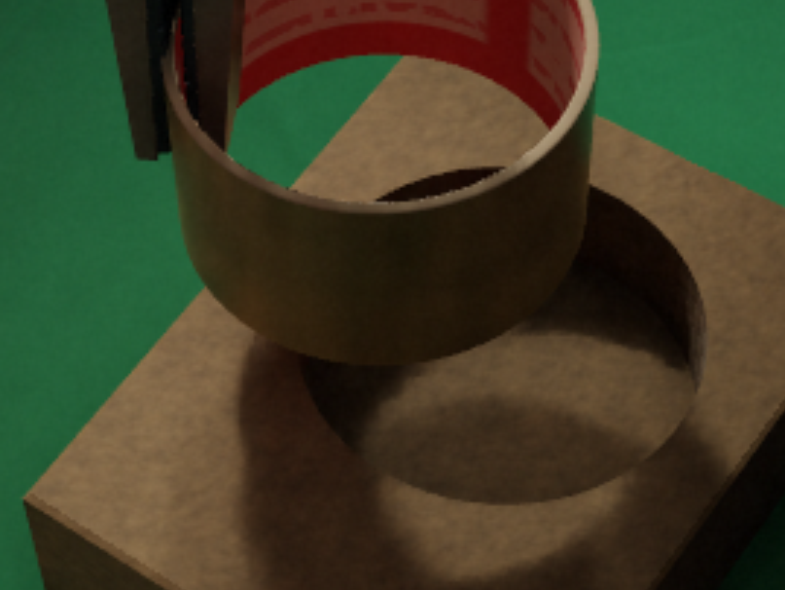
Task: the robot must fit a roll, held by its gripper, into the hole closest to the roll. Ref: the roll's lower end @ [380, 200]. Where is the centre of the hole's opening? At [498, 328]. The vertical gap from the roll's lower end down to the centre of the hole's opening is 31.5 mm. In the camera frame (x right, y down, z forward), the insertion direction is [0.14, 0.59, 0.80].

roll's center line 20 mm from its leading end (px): [379, 137]
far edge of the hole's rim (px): [496, 166]
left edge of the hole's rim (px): [295, 327]
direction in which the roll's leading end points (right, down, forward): [0.13, 0.60, 0.79]
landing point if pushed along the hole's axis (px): [383, 289]
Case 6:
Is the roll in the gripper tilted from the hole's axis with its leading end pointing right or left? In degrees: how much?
0°
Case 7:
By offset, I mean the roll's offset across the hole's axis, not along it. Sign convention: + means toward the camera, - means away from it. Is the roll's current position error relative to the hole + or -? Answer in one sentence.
The error is -.
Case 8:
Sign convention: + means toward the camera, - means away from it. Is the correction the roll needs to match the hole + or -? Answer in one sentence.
The correction is +.
